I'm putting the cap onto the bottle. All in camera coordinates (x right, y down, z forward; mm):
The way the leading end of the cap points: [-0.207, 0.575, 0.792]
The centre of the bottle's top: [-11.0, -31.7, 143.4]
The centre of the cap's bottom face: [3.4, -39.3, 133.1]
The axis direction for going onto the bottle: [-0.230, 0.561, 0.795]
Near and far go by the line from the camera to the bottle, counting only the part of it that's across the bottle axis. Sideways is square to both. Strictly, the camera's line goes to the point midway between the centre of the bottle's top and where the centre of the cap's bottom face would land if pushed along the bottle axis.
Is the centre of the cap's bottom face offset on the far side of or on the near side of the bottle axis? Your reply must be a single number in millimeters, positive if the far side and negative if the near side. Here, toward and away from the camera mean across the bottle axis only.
2

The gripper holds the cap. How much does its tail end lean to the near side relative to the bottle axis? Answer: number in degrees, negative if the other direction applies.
-1

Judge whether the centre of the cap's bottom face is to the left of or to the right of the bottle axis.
right

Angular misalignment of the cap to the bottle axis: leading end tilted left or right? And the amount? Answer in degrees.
1 deg right
